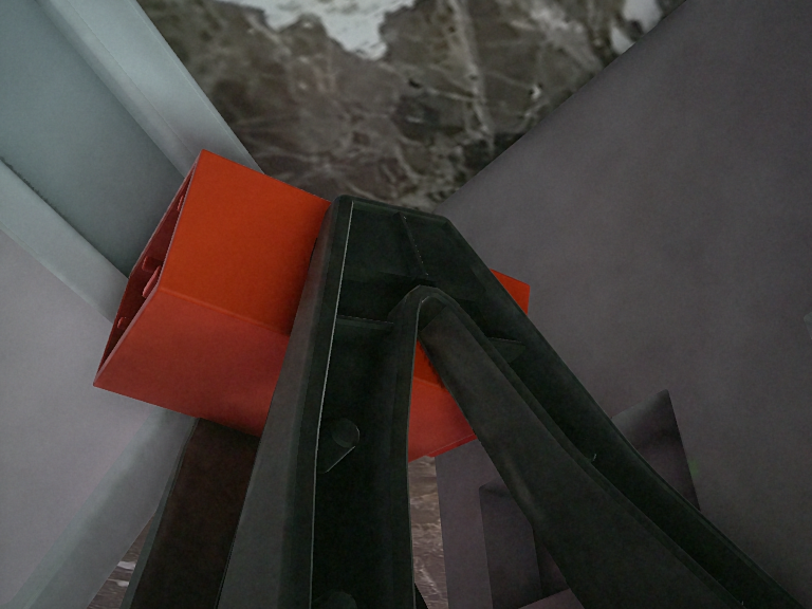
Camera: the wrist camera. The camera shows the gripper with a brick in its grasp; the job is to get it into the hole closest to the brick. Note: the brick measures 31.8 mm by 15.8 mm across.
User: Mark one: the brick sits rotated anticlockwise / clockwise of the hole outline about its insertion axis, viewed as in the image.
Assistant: clockwise
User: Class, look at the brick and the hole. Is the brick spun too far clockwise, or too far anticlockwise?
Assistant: clockwise
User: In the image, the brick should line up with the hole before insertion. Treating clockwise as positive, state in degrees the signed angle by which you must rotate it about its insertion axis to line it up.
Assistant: -14°
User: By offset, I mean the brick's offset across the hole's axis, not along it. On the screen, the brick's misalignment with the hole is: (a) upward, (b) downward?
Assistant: (a) upward
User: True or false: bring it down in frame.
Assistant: True
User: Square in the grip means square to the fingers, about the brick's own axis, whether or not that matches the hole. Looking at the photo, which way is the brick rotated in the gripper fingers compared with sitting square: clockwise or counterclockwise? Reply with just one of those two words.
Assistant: clockwise
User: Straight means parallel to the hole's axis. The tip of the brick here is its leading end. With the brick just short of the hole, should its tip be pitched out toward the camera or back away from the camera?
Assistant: Back away from the camera
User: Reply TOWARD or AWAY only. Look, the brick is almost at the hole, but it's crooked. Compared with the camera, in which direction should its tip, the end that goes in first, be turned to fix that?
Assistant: AWAY
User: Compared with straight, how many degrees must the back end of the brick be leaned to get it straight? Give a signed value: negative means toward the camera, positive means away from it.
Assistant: -13°
